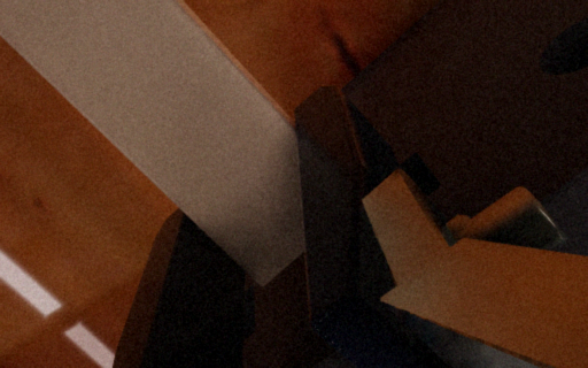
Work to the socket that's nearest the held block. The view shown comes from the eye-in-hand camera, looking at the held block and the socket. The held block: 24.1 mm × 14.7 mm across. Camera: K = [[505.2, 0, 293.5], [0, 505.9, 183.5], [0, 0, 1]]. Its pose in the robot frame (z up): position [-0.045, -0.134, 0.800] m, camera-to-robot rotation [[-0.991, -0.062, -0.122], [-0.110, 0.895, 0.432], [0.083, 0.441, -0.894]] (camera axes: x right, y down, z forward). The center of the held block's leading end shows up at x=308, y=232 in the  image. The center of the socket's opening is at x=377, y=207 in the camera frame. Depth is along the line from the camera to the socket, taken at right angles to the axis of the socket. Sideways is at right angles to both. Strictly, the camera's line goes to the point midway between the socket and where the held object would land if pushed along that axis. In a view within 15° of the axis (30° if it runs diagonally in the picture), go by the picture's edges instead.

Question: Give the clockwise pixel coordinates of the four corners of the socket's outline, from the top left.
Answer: x=325, y=225, x=416, y=151, x=441, y=185, x=336, y=267
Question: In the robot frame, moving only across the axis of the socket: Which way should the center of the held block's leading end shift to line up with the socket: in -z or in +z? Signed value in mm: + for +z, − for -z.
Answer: -3.6
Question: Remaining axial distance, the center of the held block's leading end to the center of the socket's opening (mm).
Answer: 7.4 mm
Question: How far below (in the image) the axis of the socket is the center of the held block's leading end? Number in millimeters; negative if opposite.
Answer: +12.9
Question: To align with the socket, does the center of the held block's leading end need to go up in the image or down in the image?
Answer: Up
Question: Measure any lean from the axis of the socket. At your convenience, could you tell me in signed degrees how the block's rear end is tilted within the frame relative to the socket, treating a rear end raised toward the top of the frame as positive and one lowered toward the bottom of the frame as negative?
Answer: +3°
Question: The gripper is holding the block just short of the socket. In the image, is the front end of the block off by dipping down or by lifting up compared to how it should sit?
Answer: down
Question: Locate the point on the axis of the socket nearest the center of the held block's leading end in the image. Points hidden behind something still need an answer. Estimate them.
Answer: x=354, y=183
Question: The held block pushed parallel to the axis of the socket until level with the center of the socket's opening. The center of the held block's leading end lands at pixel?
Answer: x=333, y=255
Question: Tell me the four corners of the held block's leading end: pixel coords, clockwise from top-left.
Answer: x=263, y=257, x=349, y=181, x=362, y=202, x=262, y=289
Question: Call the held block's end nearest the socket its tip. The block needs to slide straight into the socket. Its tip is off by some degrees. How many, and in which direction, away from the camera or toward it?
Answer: 10 degrees, toward the camera.
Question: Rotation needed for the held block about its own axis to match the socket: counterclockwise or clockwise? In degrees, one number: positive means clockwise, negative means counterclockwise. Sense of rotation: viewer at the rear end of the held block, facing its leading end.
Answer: +6
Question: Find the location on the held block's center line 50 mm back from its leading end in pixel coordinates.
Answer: x=113, y=32
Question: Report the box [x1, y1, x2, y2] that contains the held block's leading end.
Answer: [262, 181, 362, 289]
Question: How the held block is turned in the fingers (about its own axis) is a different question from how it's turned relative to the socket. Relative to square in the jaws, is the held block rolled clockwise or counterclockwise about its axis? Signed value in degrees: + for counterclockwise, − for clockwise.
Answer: +6
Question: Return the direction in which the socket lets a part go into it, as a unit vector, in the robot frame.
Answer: [-0.75, 0.66, 0.00]
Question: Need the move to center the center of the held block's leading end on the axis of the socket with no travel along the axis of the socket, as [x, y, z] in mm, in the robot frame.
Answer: [-8.2, -9.3, -3.6]
